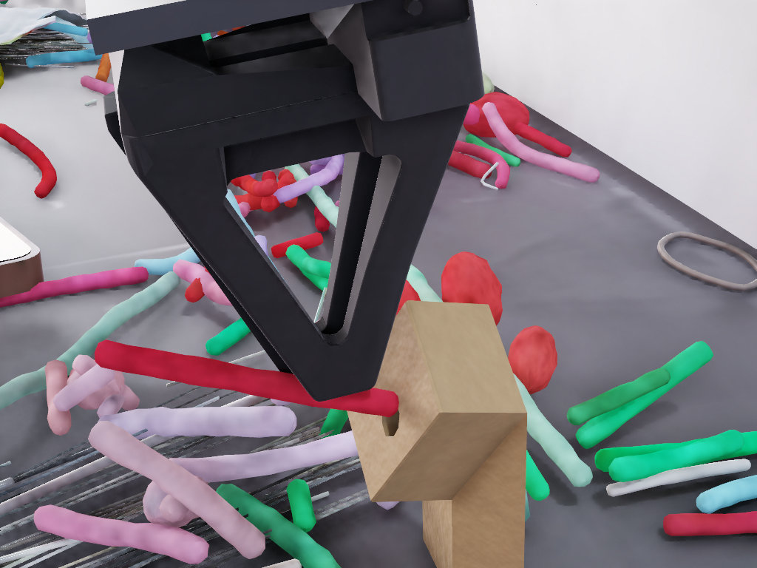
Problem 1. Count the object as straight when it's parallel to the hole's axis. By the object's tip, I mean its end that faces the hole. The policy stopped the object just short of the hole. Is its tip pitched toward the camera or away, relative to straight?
Its tip is pitched toward the camera.
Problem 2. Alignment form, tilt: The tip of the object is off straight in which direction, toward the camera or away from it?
The tip is off straight by 6° toward the camera.
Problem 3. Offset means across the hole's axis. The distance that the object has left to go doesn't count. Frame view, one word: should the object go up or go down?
down
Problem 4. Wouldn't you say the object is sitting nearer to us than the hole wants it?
Yes
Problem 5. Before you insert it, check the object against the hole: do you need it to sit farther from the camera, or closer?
Farther
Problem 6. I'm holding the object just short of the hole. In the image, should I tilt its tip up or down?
Up
